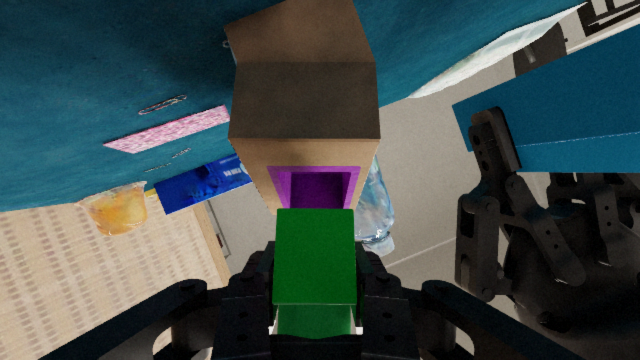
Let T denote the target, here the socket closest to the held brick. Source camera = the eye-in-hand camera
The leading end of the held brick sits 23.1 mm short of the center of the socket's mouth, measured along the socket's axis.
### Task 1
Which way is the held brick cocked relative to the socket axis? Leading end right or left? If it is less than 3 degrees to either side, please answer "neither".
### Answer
neither
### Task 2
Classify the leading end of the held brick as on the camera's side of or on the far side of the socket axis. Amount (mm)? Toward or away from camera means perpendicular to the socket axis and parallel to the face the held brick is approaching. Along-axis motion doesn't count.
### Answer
camera's side, 20.5 mm
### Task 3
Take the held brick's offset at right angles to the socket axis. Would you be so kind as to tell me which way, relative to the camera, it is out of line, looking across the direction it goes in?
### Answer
Toward the camera
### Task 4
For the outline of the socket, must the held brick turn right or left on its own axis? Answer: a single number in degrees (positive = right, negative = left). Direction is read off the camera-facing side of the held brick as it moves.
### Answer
-1.6
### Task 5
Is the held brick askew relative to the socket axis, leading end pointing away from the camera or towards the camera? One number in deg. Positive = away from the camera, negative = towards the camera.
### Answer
0.1
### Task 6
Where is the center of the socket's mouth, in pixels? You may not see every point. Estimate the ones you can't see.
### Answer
(315, 194)
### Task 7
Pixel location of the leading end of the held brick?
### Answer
(314, 225)
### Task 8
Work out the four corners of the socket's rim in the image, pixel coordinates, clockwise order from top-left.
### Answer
(276, 171), (351, 172), (342, 209), (289, 209)
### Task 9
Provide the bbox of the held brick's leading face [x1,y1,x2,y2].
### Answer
[276, 207, 353, 237]
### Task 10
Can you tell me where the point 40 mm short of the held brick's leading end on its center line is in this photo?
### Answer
(314, 314)
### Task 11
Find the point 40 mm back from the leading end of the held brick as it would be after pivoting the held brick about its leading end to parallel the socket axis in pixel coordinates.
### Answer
(313, 314)
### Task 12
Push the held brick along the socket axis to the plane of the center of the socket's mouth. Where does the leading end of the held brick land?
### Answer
(315, 181)
